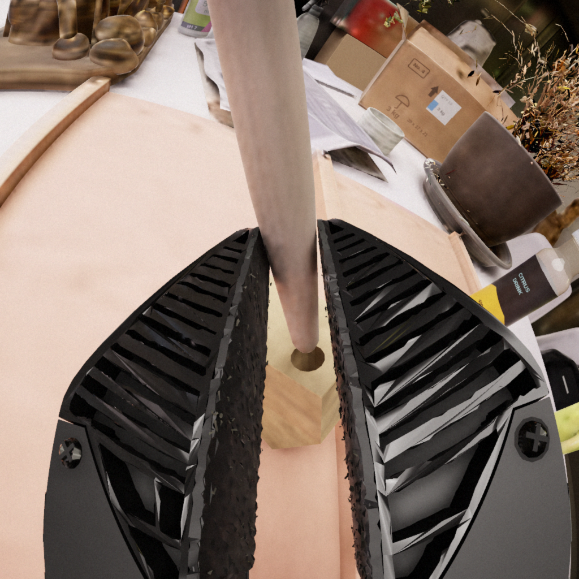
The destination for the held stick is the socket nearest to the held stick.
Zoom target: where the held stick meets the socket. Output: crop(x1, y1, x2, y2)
crop(220, 240, 370, 390)
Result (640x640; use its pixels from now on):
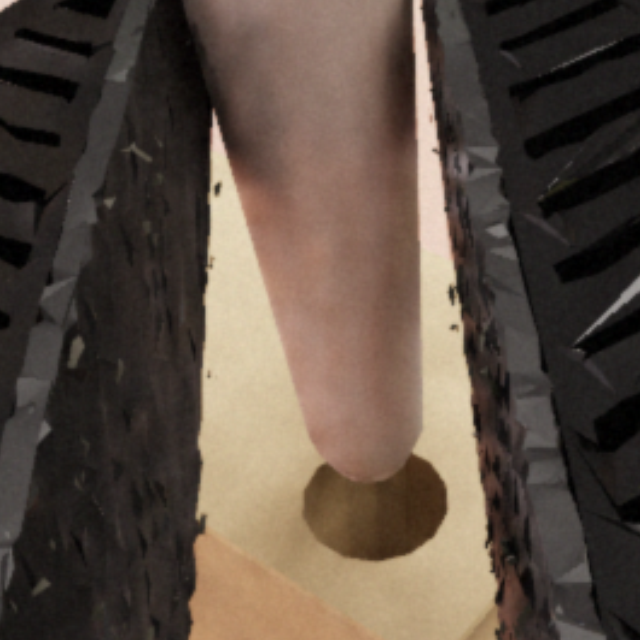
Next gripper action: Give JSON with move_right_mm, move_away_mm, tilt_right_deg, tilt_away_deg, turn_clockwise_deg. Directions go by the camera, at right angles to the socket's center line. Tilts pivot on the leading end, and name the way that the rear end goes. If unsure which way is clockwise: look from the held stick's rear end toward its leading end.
{"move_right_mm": 0.2, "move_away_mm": -0.2, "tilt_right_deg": 3, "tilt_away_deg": 9, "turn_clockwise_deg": 0}
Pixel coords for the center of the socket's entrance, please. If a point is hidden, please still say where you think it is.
[375, 501]
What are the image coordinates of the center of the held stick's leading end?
[369, 448]
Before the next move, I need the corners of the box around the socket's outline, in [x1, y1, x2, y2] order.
[303, 445, 447, 560]
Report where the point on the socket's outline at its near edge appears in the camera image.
[378, 561]
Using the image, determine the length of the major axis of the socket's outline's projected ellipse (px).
145 px
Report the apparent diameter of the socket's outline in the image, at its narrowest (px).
114 px
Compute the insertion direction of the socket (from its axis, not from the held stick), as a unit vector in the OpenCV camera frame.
[0.08, 0.76, 0.65]
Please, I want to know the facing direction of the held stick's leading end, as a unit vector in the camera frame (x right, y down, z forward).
[0.12, 0.65, 0.75]
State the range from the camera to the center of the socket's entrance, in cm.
10.7 cm
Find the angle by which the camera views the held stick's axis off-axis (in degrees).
30°
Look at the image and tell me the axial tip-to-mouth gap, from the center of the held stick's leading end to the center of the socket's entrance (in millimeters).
6.8 mm
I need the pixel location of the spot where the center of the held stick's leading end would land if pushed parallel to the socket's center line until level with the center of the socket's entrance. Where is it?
[372, 499]
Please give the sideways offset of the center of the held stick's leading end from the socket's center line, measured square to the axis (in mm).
0.3 mm
